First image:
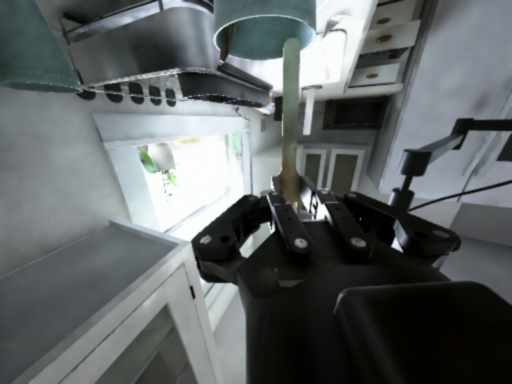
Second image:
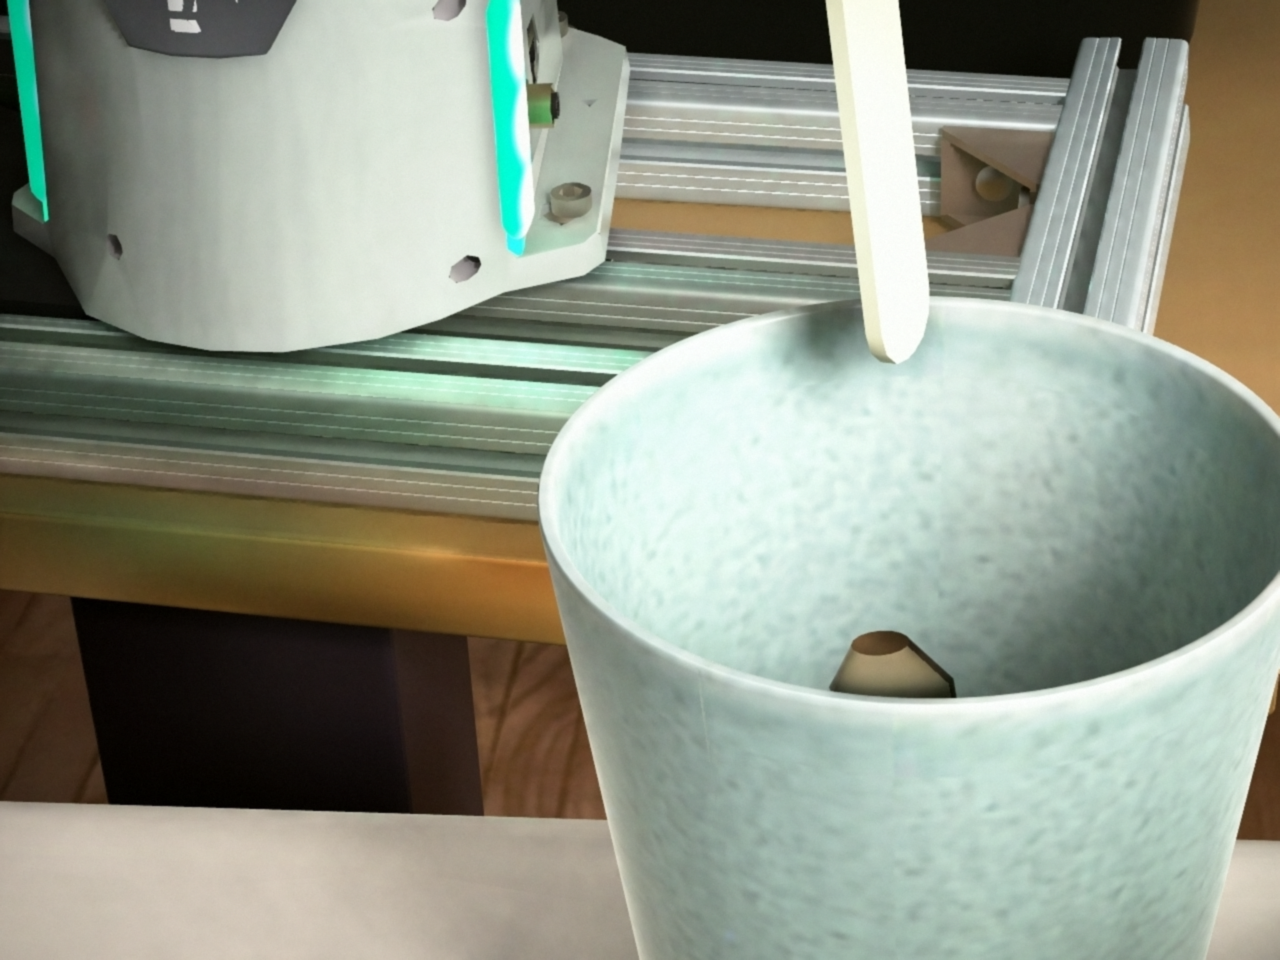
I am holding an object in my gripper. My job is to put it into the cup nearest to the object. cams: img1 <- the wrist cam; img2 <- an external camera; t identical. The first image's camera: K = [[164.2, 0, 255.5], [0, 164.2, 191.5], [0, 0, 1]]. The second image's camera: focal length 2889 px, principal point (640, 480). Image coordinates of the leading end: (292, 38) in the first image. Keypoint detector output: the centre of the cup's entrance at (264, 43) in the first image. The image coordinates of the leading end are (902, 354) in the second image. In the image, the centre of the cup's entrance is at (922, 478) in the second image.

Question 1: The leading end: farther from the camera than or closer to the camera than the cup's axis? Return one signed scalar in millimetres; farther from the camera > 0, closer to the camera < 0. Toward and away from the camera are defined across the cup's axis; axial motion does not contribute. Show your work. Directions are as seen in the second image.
The second image: leading end at (902, 354), cup at (922, 478)
The first image: leading end at (292, 38), cup at (264, 43)
Let g be the gap along the axis, d the offset away from the second image's camera, and s the offset to the right in the second image
s ≈ -2.4 mm
In the second image it looks 15.2 mm out along the axis: 0.85 g + 0.53 d = 15.2
In the first image it looks 23.2 mm across the axis (right is positive): 0.92 d + 0.39 s = 23.2
Solving: g = 1.5 mm, d = 26.2 mm
So: 26.2
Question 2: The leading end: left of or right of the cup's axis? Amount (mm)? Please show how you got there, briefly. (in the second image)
Leading end at (902, 354), cup at (922, 478)
Gap along the axis ≈ 1.7 mm
Pushed straight in, it lands at (902, 367)
Its miss has a component of 19.9 px left
Scale that way ≈ 8.39 px/mm
Offset = 19.9 / 8.39 = 2.4 mm
So: 2.4 mm left
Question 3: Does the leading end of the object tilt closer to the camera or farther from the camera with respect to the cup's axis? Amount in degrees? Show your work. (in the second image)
If it were straight, the object would be seen about 61° from end-on
It's seen about 64° from end-on
Its back end leans 64 - 61 = 3° farther from the camera, so its leading end points closer to the camera
So: 3° closer
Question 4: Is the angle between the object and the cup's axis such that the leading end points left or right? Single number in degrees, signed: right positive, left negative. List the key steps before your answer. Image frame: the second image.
Leading end at (902, 354)
30 mm back along its center line: (877, 127)
If it were straight, that would be at (903, 132)
The difference has a component of 26.6 px left
At about 8.5 px/mm, that's 26.6 / 8.5 = 3.1 mm
Its back end leans asin(3.1 / 30) = 6° that way, so its leading end points right
So: 6
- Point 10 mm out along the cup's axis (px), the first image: (264, 57)
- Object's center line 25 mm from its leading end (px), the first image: (291, 73)
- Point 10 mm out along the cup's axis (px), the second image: (922, 403)
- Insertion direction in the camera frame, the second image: [0.04, 0.85, 0.52]
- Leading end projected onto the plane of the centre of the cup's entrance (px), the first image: (292, 35)
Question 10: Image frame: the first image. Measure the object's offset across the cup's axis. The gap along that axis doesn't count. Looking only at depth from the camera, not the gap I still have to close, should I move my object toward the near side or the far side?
Toward the far side.
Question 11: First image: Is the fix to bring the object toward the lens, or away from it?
Away from the lens, 10.8 mm.
